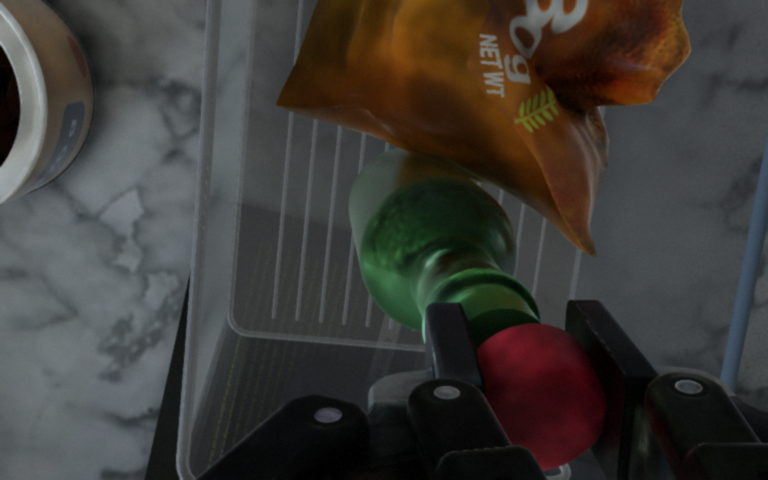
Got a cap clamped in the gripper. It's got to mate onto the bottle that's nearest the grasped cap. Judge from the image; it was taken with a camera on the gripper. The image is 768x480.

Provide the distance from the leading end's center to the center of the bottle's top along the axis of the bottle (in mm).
5 mm
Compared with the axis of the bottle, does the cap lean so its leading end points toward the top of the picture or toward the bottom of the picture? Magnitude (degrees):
up, 14 degrees
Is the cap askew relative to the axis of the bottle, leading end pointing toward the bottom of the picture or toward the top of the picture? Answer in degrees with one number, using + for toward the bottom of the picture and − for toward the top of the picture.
-14
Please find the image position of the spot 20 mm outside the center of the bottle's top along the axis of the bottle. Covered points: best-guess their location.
[527, 401]
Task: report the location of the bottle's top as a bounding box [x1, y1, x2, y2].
[448, 308, 554, 410]
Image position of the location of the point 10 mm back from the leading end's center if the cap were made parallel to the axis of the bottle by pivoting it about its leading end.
[539, 397]
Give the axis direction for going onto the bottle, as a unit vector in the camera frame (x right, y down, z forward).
[-0.08, -0.21, 0.97]
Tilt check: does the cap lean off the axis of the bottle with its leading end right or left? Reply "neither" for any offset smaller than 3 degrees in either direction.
neither
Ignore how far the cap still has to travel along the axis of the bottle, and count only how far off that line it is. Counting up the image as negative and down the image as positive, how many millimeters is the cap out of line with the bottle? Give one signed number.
+2 mm
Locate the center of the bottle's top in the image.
[501, 360]
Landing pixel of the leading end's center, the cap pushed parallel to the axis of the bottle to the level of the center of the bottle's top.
[520, 367]
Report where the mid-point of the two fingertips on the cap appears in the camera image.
[510, 343]
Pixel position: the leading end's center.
[525, 376]
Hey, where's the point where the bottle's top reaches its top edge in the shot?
[503, 308]
